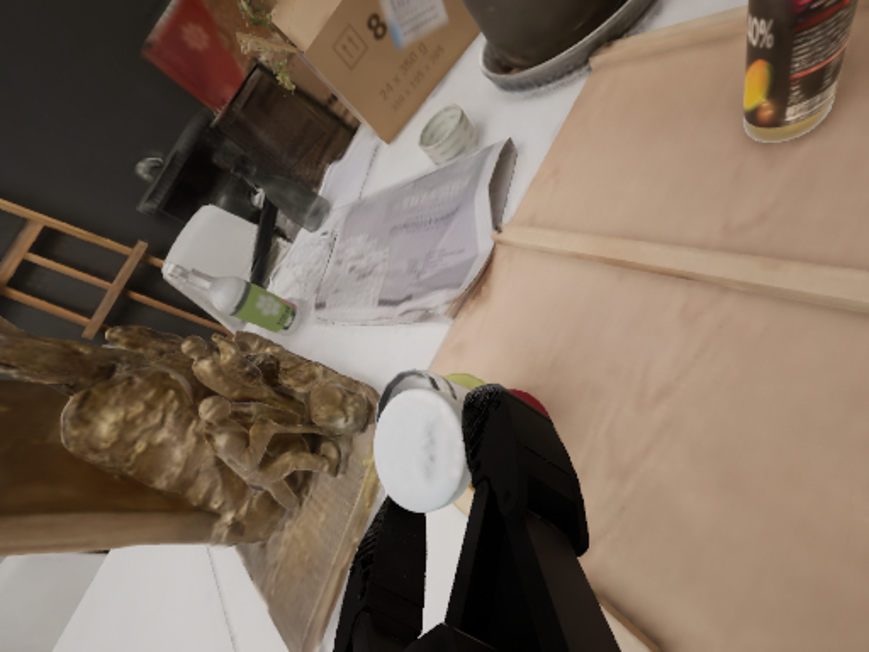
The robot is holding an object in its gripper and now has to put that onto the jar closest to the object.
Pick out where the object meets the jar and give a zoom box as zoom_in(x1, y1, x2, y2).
zoom_in(280, 322, 610, 652)
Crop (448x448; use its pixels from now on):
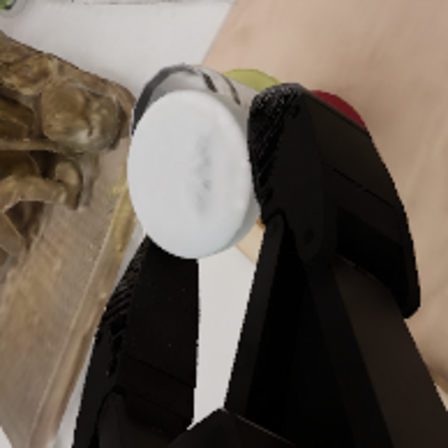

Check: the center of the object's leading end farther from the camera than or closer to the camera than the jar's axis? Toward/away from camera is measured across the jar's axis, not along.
closer

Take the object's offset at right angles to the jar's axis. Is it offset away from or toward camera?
Toward
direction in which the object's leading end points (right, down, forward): [0.59, 0.19, 0.78]
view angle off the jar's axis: 44°
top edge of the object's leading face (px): x=210, y=90

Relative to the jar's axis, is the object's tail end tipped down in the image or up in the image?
down

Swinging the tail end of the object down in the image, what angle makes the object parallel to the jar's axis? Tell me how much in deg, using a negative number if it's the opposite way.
-11
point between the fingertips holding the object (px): x=221, y=148

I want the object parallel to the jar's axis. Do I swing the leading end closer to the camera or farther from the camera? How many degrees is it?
3° closer
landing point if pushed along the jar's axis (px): x=228, y=173
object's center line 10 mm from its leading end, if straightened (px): x=183, y=164
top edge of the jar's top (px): x=183, y=63
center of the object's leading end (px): x=200, y=168
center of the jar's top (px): x=168, y=116
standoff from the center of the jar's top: 19.0 mm
